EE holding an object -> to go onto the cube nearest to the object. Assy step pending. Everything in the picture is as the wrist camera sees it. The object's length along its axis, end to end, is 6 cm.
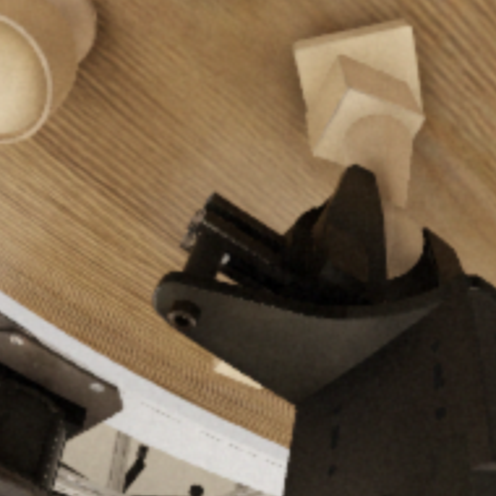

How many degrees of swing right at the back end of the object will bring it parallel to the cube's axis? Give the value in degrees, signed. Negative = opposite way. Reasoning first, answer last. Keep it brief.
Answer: Leading end at [377, 144]
50 mm back along its center line: [385, 240]
If it were straight, that would be at [406, 238]
The difference has a component of 19.9 px left
At about 3.67 px/mm, that's 19.9 / 3.67 = 5.4 mm
Its back end leans asin(5.4 / 50) = 6° that way, so its leading end points right
Answer: 6
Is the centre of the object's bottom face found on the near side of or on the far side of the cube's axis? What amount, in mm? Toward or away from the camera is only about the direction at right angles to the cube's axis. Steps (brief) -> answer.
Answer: Leading end at [377, 144], cube at [368, 137]
Gap along the axis ≈ 1.7 mm
Pushed straight on, it lands at [376, 141]
Its miss has a component of 6.8 px to the far side
Scale that way ≈ 2.44 px/mm
Offset = 6.8 / 2.44 = 2.8 mm
Answer: 2.8 mm to the far side
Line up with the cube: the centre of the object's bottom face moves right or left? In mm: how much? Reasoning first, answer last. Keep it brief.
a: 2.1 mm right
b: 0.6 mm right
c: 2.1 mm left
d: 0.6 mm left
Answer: Leading end at [377, 144], cube at [368, 137]
Gap along the axis ≈ 1.7 mm
Pushed straight on, it lands at [376, 141]
Its miss has a component of 6.0 px right
Scale that way ≈ 2.87 px/mm
Offset = 6.0 / 2.87 = 2.1 mm
Answer: c
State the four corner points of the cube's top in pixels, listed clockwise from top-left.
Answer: [348, 85], [427, 118], [386, 183], [310, 155]
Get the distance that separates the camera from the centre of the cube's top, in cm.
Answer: 19.3 cm
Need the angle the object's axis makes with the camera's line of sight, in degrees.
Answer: 32
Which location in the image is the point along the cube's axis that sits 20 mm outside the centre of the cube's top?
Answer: [378, 168]
